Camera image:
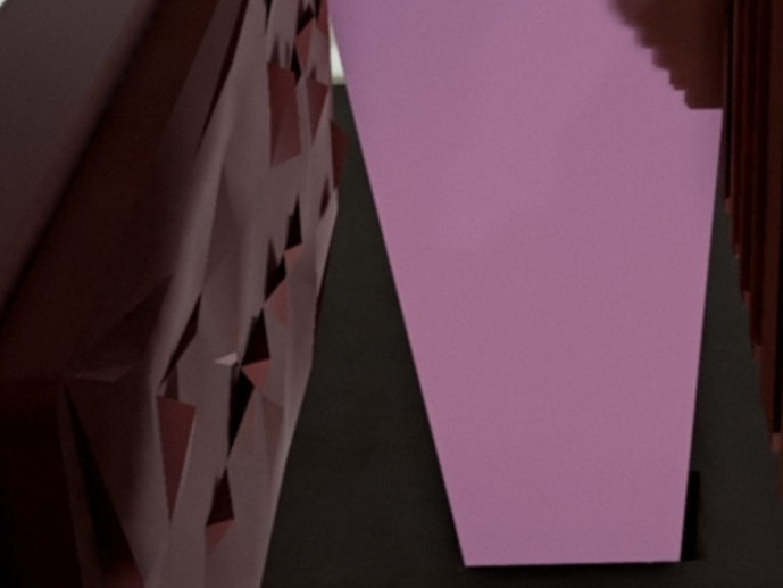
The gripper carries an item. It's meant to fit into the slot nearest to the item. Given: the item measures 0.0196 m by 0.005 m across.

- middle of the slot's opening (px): (581, 519)
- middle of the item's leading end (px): (572, 536)
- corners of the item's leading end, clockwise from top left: (467, 512), (676, 507), (679, 560), (465, 565)
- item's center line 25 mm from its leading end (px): (564, 434)
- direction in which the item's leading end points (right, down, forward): [0.01, 0.57, 0.82]
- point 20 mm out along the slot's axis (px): (575, 422)
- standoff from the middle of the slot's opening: 0.005 m
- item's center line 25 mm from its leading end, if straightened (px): (563, 407)
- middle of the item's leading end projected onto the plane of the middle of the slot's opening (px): (573, 559)

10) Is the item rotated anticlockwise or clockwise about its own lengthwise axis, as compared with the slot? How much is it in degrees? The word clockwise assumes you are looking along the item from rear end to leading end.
1° clockwise

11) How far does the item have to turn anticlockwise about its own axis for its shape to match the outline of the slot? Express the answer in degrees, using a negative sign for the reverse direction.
1

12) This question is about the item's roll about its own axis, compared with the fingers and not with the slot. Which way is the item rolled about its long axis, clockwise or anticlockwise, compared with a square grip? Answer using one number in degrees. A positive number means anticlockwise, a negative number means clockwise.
-1

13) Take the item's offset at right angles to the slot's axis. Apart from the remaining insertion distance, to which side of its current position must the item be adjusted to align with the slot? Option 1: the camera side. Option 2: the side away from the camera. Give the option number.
2

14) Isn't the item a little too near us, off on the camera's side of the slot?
Yes

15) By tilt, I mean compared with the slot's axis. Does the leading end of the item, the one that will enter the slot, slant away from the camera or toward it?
away

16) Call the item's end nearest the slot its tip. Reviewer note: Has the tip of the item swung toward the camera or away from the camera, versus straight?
The tip has swung 5° away from the camera.
